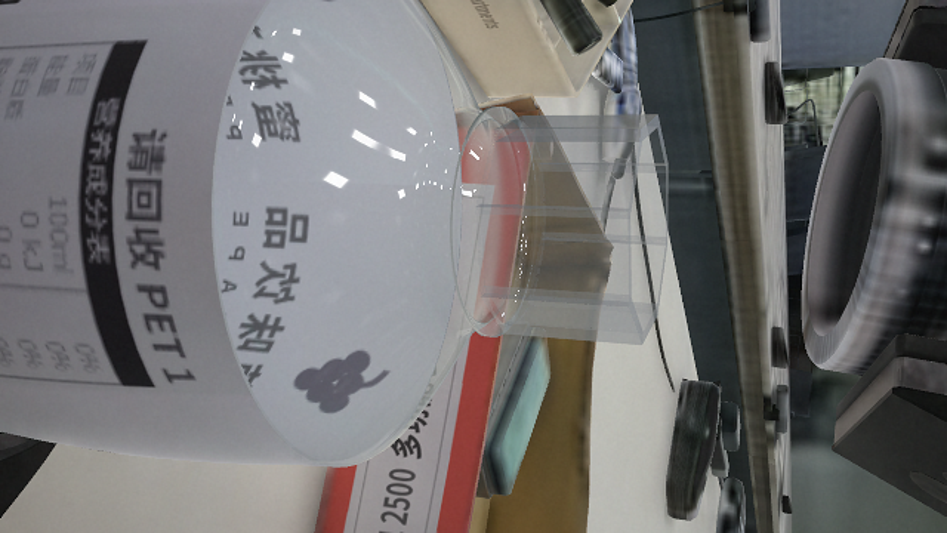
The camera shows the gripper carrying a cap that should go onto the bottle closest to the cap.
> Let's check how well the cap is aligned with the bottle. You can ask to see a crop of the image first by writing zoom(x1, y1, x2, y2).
zoom(447, 0, 947, 500)
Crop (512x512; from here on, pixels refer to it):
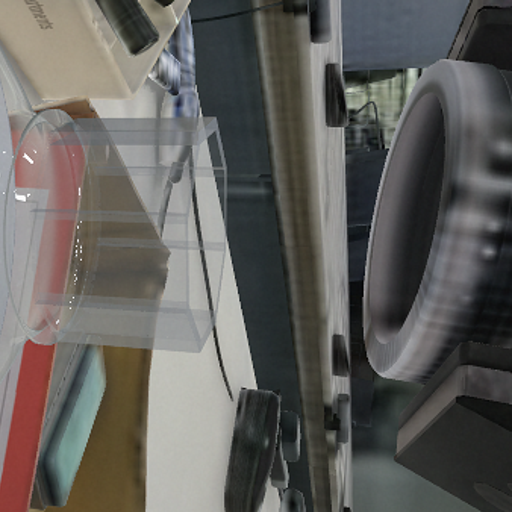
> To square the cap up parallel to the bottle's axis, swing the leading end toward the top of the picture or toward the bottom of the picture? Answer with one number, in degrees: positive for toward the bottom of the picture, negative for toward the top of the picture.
7
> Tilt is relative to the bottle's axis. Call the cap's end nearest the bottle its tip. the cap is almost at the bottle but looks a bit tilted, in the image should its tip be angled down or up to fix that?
its tip should be angled down.
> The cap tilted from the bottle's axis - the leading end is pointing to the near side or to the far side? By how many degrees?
Near side, 12 deg
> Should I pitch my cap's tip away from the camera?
Yes.
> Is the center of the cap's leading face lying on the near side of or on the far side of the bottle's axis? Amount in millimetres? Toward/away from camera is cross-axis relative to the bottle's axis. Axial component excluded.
Near side, 3.3 mm
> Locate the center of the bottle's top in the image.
[209, 234]
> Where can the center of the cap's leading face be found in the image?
[403, 220]
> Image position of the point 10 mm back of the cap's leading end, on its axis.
[508, 235]
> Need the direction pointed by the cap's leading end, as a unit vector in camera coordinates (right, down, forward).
[-0.97, -0.16, 0.16]
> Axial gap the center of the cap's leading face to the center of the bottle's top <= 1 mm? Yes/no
No
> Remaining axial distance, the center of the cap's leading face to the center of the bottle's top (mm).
19.9 mm
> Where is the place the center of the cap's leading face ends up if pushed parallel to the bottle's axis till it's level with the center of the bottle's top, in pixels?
[204, 215]
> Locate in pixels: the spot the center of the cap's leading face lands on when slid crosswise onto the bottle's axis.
[401, 241]
